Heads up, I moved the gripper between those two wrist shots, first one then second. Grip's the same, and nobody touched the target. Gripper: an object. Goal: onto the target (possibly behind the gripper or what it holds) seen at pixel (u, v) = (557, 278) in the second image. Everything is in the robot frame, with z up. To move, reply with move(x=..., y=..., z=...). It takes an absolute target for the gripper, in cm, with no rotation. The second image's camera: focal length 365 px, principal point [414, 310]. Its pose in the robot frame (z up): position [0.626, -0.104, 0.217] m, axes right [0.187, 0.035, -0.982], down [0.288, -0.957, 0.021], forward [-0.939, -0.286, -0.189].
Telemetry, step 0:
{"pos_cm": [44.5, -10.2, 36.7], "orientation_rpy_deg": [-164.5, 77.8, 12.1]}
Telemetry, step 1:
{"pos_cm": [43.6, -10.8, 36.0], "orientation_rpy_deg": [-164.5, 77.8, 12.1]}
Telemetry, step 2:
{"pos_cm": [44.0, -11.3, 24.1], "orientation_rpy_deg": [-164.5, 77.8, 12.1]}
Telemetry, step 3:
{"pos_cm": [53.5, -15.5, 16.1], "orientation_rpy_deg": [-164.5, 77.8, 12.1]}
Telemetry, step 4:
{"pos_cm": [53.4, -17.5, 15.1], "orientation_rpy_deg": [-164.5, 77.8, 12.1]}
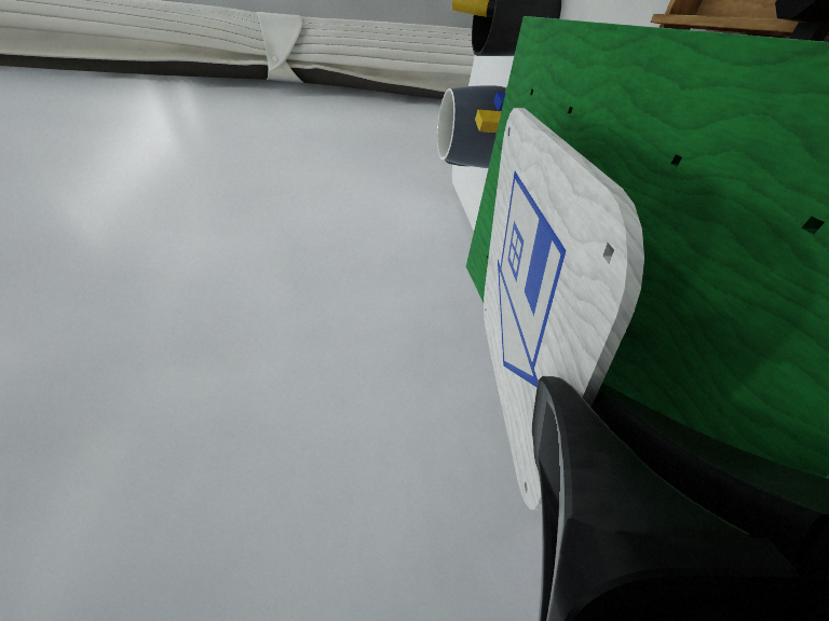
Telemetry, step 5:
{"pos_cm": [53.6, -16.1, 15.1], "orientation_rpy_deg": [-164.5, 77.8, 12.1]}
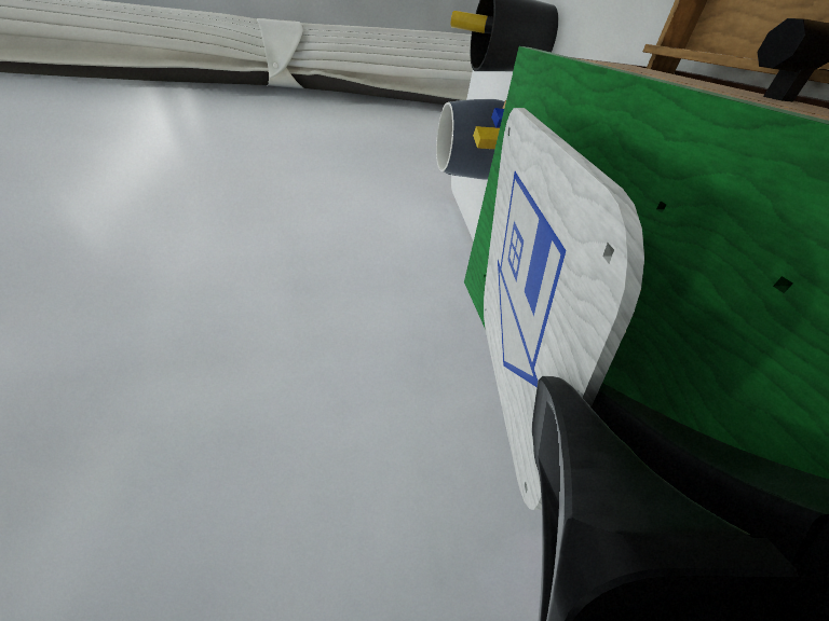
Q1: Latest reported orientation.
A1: [-164.5, 77.8, 12.1]

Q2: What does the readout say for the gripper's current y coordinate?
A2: -16.1 cm
